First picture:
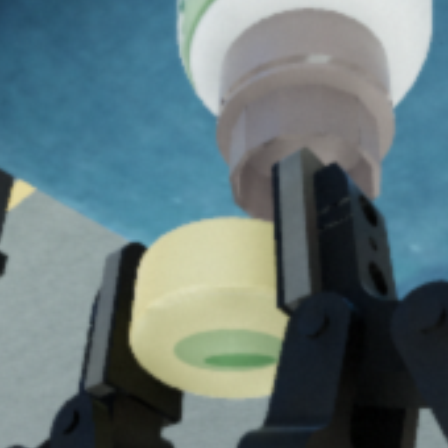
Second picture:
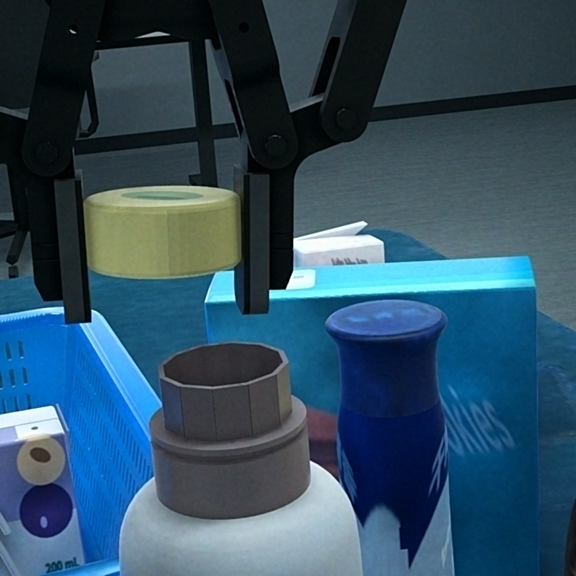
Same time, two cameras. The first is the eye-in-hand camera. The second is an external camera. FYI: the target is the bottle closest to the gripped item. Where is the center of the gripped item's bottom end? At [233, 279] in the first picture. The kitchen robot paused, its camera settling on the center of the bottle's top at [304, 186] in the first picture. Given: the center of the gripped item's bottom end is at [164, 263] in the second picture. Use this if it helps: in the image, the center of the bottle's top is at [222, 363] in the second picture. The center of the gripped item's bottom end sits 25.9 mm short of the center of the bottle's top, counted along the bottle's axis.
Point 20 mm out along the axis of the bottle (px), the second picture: [215, 290]
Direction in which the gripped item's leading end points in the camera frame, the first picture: [0.04, -0.81, 0.58]
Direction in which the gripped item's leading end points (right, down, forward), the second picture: [0.02, 0.98, 0.22]
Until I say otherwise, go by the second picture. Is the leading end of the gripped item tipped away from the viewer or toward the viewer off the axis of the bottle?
Toward
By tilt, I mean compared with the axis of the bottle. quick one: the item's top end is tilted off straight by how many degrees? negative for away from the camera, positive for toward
-4°
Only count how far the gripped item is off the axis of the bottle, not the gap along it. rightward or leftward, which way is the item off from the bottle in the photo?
leftward
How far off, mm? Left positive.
12.4 mm
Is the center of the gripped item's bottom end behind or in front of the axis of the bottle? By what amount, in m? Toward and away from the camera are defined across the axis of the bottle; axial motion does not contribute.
0.0089 m behind
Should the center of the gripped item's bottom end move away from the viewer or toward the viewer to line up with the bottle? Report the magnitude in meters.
0.0089 m toward
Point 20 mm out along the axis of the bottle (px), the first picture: [305, 258]
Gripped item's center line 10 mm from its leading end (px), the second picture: [163, 226]
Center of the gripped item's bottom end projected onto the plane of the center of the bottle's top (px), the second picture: [174, 357]
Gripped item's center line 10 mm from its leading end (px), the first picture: [232, 318]
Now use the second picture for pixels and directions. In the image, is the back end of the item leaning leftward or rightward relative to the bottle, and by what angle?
Rightward, 4°
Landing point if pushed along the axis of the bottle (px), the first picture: [237, 183]
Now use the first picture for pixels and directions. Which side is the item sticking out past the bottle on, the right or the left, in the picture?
left
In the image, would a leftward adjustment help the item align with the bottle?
No
